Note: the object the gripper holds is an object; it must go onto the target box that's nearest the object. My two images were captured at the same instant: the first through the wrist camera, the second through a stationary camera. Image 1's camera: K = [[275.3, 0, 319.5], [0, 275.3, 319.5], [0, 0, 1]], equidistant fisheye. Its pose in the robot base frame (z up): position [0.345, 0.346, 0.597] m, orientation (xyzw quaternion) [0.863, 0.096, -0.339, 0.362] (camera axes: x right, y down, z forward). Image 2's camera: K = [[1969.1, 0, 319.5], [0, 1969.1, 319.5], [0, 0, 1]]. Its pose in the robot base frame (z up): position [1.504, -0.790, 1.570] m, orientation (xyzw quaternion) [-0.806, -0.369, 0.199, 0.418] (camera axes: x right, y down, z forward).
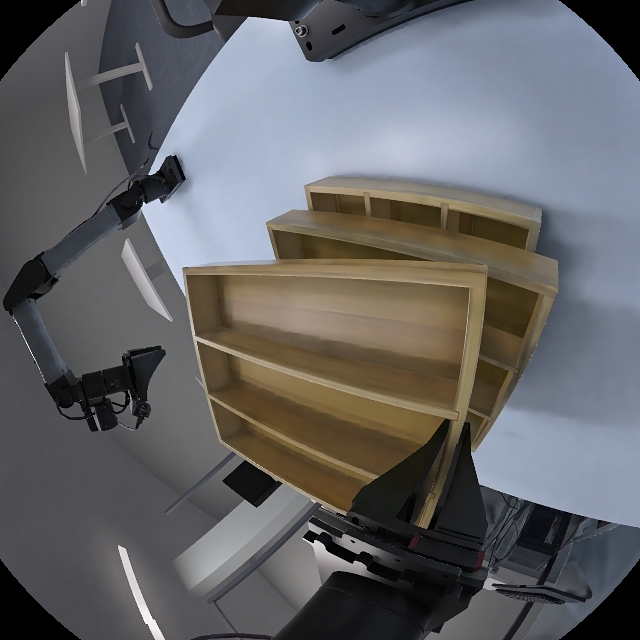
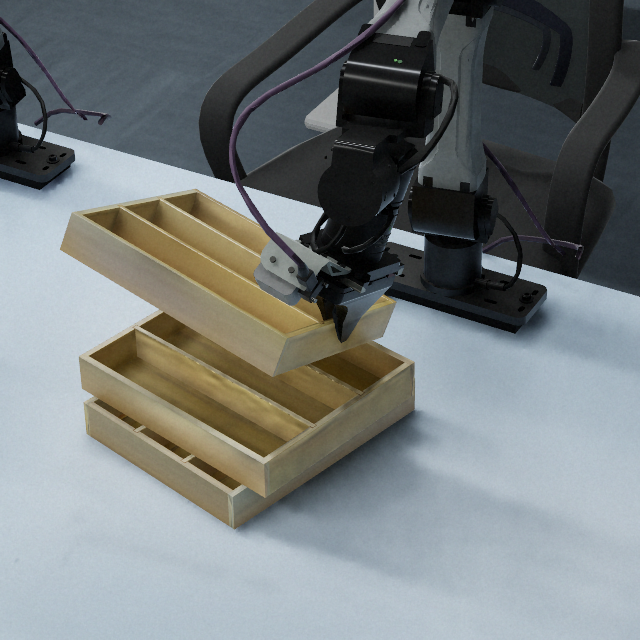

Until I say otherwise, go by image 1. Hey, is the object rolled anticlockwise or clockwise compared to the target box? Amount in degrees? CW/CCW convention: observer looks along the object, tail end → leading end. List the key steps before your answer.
Across its leading end, its midline runs from [307, 258] to [320, 468]
Matched to the target box, that would run from [325, 260] to [308, 461]
So it's rolled about 9° anticlockwise
=> 9 degrees anticlockwise
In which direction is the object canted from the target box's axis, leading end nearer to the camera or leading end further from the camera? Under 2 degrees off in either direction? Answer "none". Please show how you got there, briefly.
If it were straight, the object would be seen about 69° from end-on
It's seen about 47° from end-on
Its tail end leans 69 - 47 = 22° nearer to the camera, so its leading end points further from the camera
=> Further
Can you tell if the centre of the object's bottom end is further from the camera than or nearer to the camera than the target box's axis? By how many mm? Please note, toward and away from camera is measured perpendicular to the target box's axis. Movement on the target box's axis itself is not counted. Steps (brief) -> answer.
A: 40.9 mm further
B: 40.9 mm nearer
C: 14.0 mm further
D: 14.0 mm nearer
Image 1: leading end at [314, 384], target box at [380, 345]
Image 2: leading end at [224, 294], target box at [246, 359]
Let g be the gap along the axis, d the offset away from image 1's camera, and s the offset to the right in image 1
s ≈ -18.3 mm
In image 1 it looks 62.1 mm out along the axis: 0.81 g + 0.58 d + 0.03 s = 62.1
In image 2 it looks -17.8 mm across the axis (right is positive): -0.97 d + 0.23 s = -17.8
Solving: g = 67.3 mm, d = 14.0 mm
=> C
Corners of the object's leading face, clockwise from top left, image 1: [214, 262], [487, 265], [435, 511], [242, 427]
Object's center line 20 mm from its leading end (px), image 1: [300, 394]
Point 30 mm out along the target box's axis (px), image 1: [361, 366]
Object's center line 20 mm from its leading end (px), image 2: [231, 276]
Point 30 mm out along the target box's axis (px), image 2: [245, 333]
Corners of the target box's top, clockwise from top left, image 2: [77, 356], [230, 267], [415, 361], [264, 464]
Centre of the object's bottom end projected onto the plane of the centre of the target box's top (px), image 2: [227, 351]
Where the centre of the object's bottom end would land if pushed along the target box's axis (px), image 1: [360, 338]
